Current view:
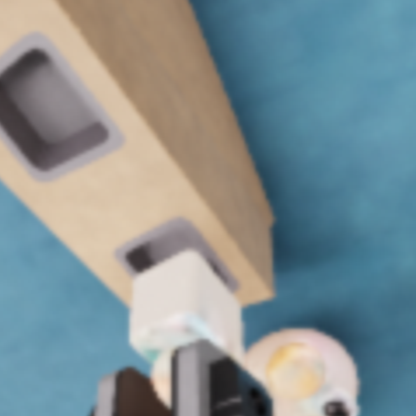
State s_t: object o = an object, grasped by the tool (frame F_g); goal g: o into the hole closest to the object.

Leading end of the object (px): (185, 290)
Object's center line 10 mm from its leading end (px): (184, 322)
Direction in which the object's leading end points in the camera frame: [-0.02, -0.75, 0.67]
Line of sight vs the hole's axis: 51°
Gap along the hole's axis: 22 mm
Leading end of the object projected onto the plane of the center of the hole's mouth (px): (188, 228)
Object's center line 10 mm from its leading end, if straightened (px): (184, 322)

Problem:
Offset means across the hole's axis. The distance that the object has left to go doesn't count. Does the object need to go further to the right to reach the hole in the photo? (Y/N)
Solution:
N

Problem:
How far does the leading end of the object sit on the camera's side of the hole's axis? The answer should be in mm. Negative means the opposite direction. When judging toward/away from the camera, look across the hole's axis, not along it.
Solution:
19

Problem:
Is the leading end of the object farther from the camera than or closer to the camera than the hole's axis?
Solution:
Closer
